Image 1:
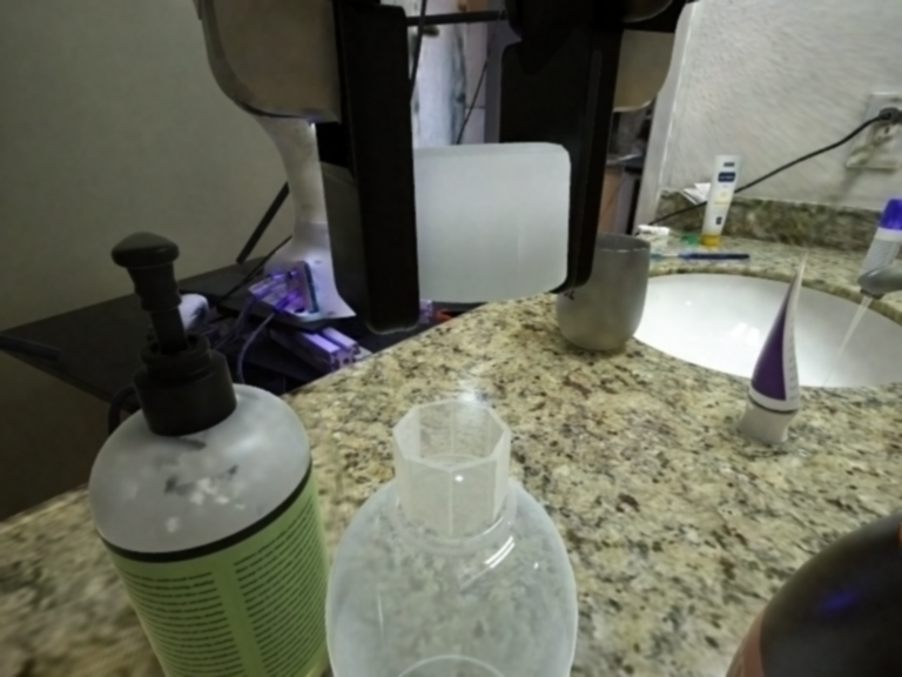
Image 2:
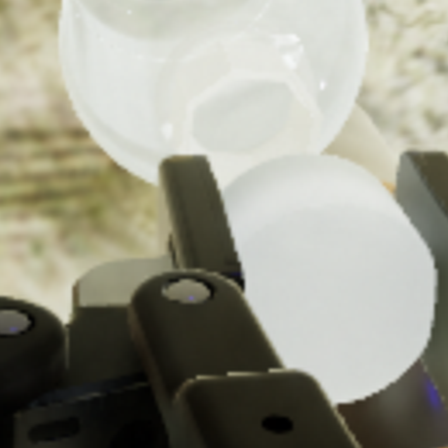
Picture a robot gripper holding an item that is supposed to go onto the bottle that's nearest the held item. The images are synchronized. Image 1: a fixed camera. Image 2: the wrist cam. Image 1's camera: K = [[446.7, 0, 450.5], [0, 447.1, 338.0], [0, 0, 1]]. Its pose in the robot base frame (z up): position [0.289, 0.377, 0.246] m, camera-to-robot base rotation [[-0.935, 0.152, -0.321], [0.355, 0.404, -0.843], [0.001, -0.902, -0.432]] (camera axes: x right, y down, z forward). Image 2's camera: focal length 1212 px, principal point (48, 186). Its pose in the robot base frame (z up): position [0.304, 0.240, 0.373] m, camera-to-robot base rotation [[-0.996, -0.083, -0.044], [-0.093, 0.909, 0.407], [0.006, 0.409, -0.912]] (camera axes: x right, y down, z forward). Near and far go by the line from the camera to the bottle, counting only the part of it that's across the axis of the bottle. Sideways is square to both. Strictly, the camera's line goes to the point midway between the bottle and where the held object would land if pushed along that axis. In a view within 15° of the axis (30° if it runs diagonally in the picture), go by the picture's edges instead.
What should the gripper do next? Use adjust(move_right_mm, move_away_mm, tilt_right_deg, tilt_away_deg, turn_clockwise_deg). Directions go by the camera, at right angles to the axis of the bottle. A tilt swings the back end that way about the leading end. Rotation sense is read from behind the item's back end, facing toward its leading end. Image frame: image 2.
adjust(0.0, -4.5, -2, 4, 0)
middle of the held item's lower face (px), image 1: (473, 276)
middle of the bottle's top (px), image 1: (452, 430)
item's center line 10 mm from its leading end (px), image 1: (472, 212)
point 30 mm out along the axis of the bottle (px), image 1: (452, 286)
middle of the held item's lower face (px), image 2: (299, 251)
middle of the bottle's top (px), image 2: (250, 136)
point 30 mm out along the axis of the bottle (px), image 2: (285, 216)
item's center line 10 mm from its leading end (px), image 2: (314, 281)
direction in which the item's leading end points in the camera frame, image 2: [0.00, -0.34, 0.94]
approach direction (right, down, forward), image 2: [-0.01, -0.41, 0.91]
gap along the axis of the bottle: 32.7 mm
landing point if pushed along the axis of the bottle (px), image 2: (260, 159)
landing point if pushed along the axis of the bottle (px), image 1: (469, 439)
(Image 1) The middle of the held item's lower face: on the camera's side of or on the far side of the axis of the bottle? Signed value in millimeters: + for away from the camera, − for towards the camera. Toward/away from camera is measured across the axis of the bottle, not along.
-2.7
